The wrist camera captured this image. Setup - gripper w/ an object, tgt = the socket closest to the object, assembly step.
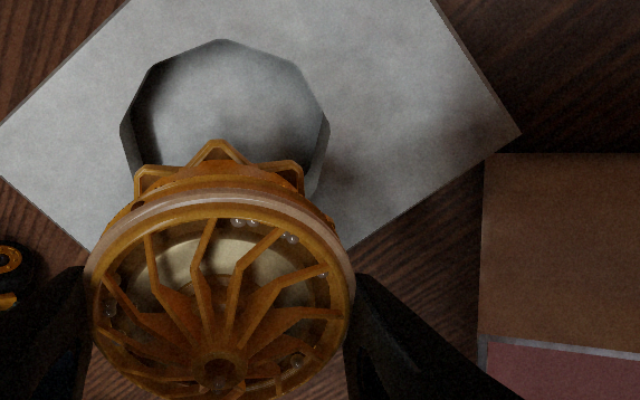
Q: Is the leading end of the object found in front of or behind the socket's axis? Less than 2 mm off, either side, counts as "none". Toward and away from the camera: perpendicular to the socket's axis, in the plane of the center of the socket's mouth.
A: Behind
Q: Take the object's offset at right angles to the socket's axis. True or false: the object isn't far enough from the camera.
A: False
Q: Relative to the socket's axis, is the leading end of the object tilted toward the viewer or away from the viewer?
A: Toward
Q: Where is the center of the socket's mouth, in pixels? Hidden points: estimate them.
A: [225, 146]
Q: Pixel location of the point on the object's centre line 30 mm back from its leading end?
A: [217, 342]
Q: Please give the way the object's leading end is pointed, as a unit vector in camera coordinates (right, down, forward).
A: [-0.02, -0.45, 0.89]
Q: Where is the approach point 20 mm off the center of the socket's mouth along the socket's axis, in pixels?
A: [222, 181]
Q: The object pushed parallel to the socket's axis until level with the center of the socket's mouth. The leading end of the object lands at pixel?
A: [224, 204]
